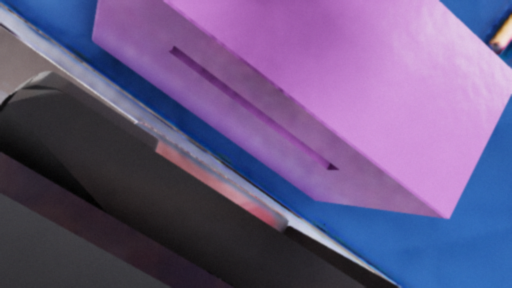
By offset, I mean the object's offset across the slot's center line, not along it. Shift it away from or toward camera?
Toward
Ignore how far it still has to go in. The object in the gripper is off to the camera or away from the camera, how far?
Away from the camera, 6.6 mm.
